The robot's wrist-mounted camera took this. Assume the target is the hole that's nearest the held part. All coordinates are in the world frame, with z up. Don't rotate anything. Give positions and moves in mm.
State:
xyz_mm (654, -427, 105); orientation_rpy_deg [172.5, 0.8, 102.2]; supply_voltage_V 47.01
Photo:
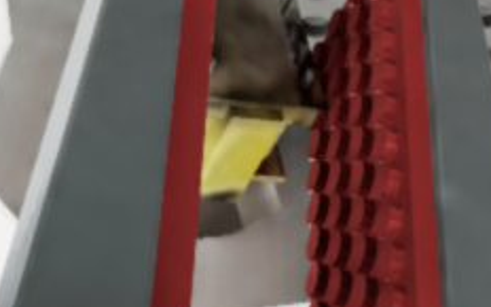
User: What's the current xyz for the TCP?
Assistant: (654, -427, 105)
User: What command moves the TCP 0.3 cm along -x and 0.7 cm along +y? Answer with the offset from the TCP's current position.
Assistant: (-3, 7, 0)
